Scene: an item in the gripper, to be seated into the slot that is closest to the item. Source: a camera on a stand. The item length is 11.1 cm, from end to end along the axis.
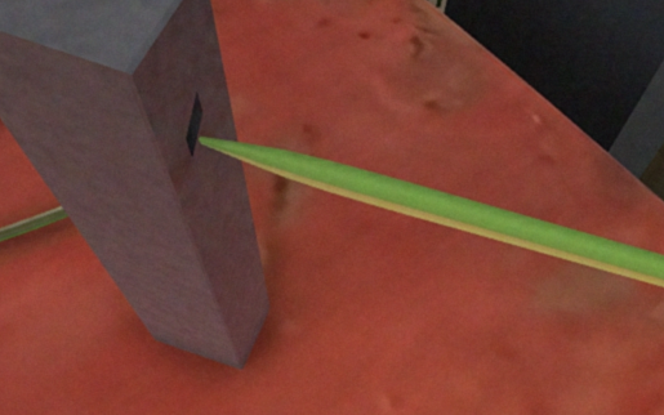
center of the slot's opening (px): (194, 125)
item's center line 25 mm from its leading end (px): (376, 189)
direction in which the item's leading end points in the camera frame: [-0.96, -0.27, 0.10]
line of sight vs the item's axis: 66 degrees
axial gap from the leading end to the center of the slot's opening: 0.4 mm
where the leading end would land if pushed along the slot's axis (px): (195, 138)
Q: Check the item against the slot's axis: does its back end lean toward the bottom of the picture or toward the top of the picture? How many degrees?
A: up, 3 degrees
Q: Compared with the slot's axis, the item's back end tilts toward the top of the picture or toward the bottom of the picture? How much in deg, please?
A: up, 3 degrees
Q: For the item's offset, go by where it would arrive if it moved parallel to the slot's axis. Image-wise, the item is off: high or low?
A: Low
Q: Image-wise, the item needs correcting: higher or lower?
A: Higher
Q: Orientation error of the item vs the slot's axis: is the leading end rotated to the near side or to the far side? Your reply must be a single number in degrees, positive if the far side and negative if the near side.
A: 4
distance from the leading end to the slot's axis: 2.4 mm
